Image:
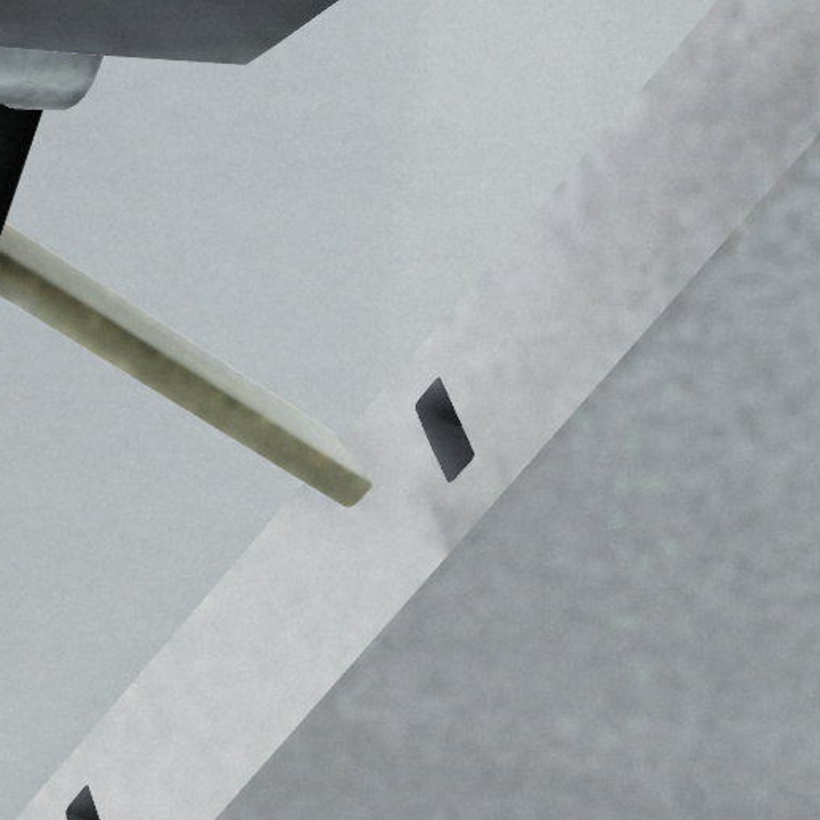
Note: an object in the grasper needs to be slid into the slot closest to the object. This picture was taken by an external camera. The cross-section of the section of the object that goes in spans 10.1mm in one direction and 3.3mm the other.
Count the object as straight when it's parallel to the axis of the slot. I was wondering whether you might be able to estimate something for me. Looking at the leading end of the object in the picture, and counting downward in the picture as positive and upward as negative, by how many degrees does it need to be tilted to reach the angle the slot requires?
-9°
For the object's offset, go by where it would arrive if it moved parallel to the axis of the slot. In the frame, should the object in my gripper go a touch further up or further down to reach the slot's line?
up
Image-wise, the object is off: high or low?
Low
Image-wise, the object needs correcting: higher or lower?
Higher
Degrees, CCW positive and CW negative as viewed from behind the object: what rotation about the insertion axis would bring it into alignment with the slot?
-11°
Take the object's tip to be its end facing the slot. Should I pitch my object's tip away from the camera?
No.
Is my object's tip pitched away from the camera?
Yes.
